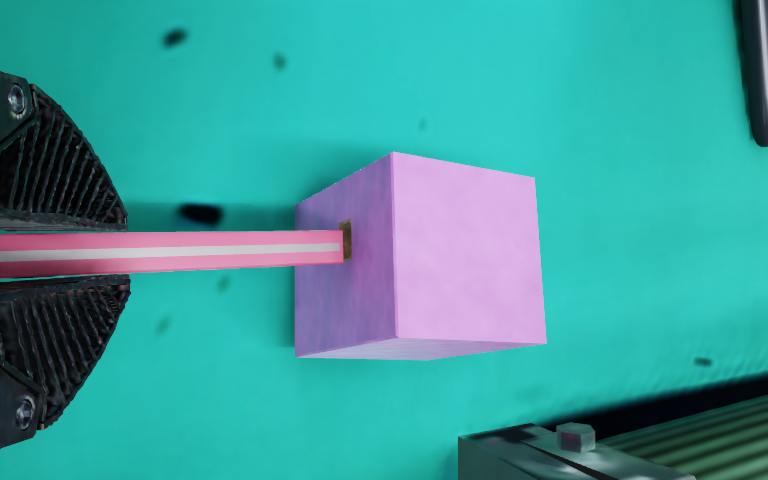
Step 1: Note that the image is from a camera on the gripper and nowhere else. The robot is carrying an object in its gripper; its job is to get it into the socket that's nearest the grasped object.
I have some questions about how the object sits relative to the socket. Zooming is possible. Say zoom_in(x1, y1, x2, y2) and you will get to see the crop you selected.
zoom_in(220, 170, 390, 340)
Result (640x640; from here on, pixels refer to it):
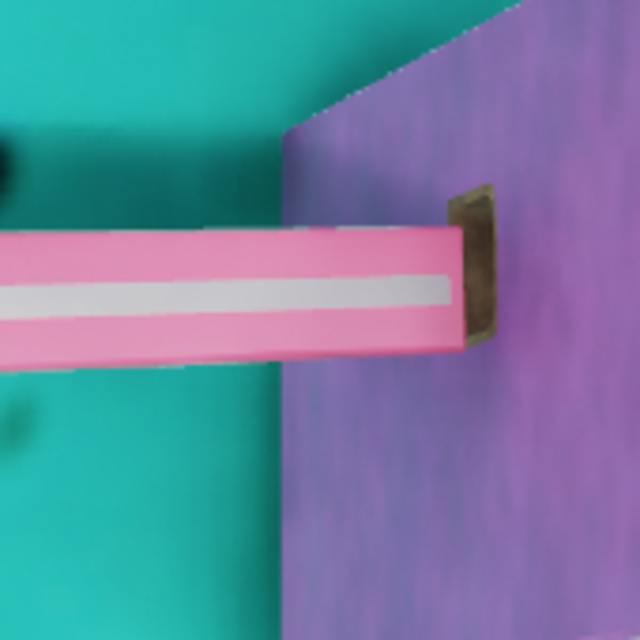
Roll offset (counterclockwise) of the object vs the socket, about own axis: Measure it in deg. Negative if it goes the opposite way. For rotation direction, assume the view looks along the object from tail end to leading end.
-10
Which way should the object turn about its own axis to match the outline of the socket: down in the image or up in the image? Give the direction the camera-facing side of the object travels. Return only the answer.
up
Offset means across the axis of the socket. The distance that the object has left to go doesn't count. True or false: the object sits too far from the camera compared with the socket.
False
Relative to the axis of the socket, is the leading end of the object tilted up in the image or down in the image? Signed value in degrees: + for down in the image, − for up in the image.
-6
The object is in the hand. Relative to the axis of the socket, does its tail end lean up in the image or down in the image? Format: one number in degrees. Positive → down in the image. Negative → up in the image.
6
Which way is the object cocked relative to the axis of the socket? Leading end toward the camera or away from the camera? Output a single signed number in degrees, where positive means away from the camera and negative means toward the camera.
10
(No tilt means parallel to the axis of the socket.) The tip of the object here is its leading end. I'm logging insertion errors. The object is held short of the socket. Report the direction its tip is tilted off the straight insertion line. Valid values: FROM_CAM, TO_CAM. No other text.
FROM_CAM
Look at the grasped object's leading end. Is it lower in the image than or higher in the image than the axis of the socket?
lower
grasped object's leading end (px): [445, 290]
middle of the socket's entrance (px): [472, 267]
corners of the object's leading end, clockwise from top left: [421, 228], [466, 226], [469, 352], [424, 353]
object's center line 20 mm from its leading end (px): [244, 295]
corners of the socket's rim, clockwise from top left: [450, 210], [492, 191], [495, 326], [452, 342]
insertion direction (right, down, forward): [0.85, 0.10, 0.52]
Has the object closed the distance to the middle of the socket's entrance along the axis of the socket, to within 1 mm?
no
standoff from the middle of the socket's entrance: 5 mm
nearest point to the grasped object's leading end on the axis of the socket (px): [421, 262]
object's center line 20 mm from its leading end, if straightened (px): [223, 266]
